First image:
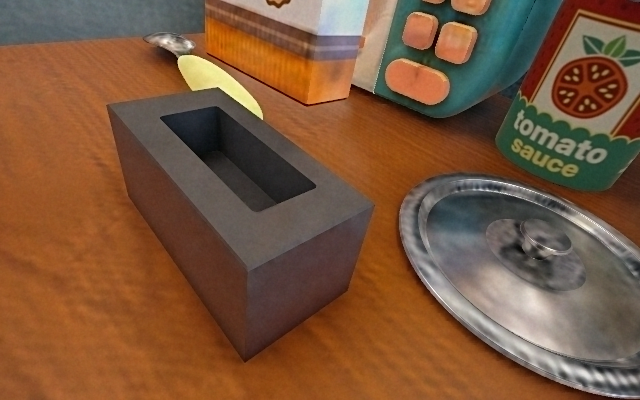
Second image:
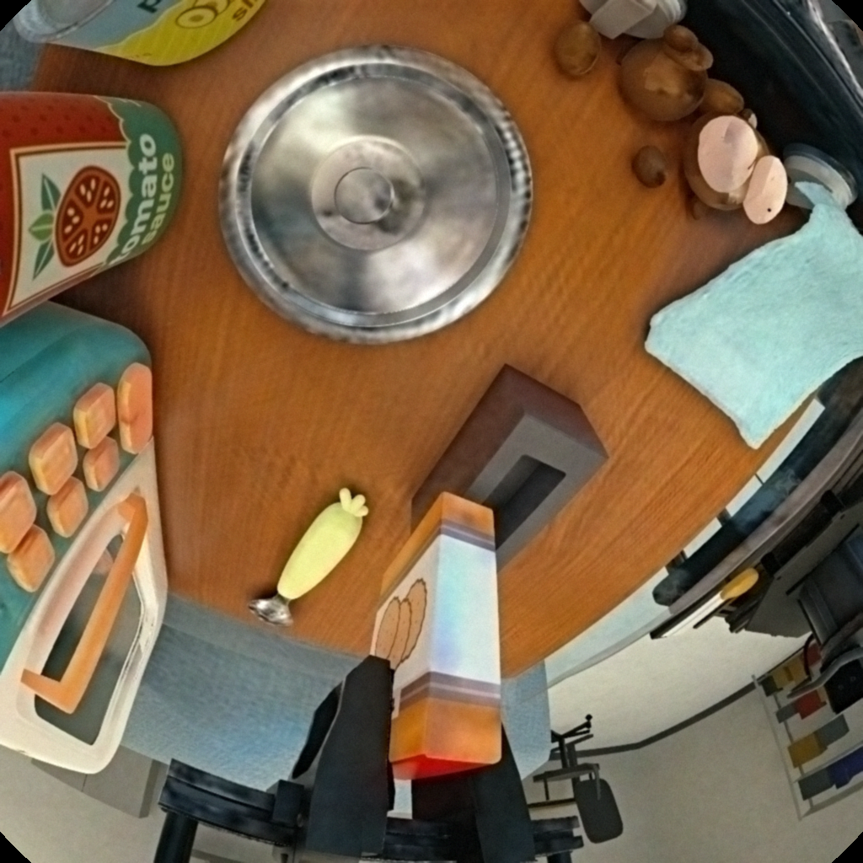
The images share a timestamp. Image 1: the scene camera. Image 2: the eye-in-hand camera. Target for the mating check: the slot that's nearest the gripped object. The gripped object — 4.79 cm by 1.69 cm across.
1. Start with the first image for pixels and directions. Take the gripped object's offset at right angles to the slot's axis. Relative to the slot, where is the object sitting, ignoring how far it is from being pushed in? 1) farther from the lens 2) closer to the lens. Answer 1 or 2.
1
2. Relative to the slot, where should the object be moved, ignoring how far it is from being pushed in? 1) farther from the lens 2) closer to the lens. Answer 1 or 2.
2
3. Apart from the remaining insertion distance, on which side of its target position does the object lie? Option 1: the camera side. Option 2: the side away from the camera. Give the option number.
2
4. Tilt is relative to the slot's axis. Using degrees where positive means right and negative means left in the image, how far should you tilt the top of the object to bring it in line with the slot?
-2°
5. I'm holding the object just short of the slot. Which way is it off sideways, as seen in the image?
Right.
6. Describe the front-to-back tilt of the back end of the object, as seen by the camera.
Leaning away from the camera
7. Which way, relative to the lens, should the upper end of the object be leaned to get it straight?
Toward the lens
